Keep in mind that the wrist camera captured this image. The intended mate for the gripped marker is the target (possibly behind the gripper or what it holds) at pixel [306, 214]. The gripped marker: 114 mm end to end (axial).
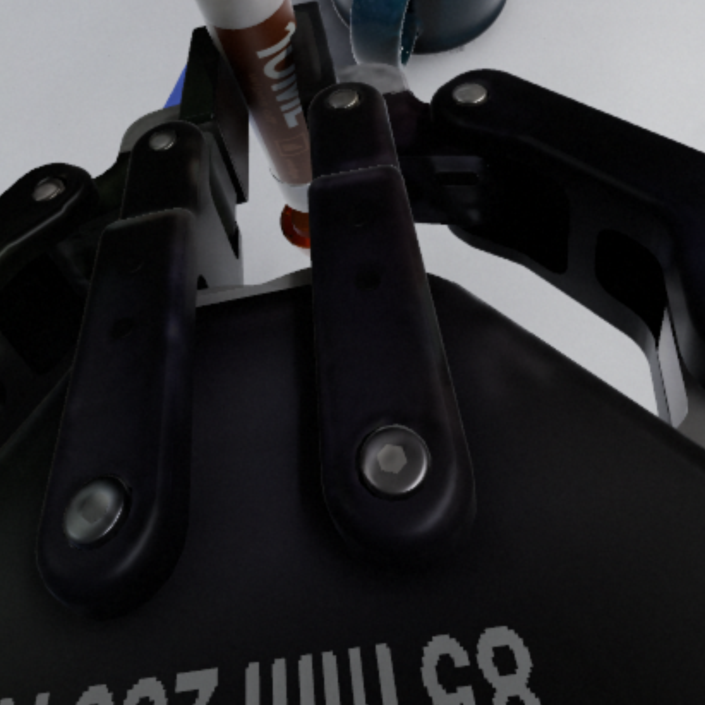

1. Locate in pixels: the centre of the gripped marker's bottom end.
(309, 184)
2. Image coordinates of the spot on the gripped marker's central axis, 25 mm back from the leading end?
(294, 141)
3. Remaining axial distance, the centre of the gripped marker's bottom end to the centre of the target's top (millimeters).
18.7 mm
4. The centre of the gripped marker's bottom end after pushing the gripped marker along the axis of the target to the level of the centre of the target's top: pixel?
(316, 204)
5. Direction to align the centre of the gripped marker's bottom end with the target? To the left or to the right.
left
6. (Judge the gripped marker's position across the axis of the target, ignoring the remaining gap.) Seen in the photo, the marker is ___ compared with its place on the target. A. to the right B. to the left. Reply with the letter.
A
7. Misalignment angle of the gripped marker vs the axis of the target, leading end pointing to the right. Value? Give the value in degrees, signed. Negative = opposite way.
0
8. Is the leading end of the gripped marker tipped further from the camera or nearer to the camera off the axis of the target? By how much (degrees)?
8 deg nearer
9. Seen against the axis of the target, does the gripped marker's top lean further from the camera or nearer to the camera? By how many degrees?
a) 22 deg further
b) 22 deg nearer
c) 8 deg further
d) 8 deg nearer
c
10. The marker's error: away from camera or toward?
Away from the camera.
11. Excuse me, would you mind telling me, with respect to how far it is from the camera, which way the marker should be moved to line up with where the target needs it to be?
Nearer the camera
